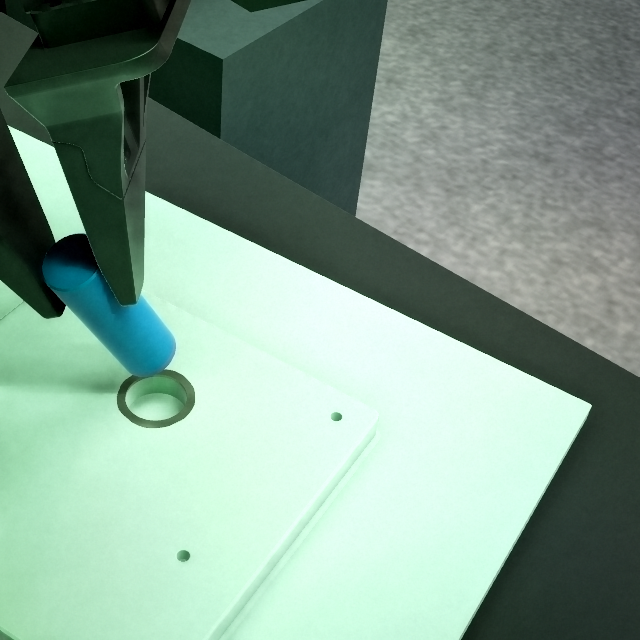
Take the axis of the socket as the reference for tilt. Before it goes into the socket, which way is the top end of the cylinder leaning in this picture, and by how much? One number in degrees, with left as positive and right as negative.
21°
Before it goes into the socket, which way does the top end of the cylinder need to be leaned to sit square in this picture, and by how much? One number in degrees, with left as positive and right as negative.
-21°
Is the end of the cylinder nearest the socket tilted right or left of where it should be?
right
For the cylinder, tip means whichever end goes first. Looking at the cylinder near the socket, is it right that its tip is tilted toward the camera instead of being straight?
No
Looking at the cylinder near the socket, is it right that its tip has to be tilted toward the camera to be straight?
Yes
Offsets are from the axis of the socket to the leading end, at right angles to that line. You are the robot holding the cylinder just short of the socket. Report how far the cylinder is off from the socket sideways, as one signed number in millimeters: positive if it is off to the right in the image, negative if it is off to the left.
-1.6 mm
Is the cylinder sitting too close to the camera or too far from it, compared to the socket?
Too far
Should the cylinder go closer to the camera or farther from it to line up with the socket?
Closer
